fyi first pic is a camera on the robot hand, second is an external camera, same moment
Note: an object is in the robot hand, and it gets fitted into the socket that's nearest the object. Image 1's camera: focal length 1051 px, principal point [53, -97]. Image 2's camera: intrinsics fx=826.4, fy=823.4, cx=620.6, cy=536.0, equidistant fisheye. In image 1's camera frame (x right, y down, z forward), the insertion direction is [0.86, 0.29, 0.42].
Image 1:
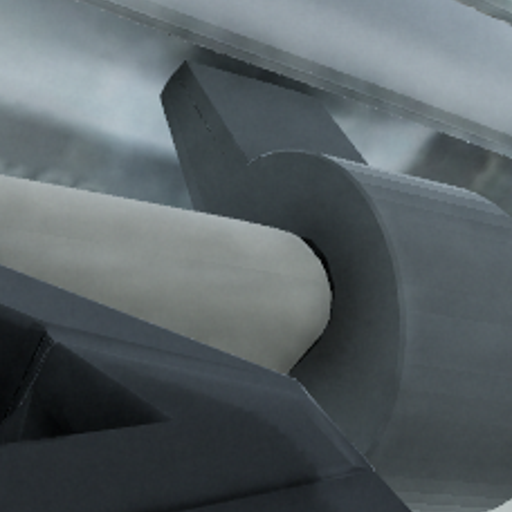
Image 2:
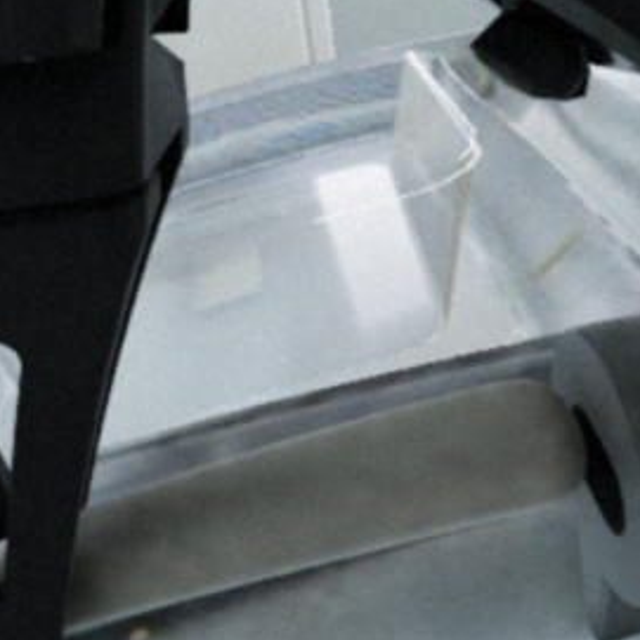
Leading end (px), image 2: [574, 431]
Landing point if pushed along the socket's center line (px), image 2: [585, 428]
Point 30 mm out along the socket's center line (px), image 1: [106, 289]
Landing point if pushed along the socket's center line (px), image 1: [308, 321]

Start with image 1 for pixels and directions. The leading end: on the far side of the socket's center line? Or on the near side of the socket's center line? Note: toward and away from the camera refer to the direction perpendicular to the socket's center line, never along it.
Near side

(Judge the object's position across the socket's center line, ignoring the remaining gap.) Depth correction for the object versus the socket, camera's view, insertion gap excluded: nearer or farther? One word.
farther

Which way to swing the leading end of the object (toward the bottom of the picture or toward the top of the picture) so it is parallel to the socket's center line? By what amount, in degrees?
Up, 0.2°
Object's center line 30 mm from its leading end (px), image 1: [121, 291]
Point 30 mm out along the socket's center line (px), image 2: [427, 513]
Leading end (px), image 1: [297, 319]
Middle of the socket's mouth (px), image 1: [274, 315]
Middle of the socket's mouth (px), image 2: [596, 469]
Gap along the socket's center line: 2 mm
